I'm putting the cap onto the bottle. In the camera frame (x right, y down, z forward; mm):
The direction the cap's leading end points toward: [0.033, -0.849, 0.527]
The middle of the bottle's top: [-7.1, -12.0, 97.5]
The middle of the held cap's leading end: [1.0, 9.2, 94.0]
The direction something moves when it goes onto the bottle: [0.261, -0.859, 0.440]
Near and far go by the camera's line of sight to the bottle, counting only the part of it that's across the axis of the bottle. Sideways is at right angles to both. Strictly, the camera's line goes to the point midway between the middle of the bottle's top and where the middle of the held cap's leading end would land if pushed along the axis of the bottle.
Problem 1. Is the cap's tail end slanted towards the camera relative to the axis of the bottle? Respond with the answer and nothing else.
Yes
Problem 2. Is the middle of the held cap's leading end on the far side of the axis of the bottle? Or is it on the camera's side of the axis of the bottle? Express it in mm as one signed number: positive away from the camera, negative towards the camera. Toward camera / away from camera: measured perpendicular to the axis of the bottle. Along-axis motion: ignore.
4.2
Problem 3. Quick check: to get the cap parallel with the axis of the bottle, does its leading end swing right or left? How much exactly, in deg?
12 degrees right
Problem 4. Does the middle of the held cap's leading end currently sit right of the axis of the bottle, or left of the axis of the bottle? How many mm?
14.1 mm right
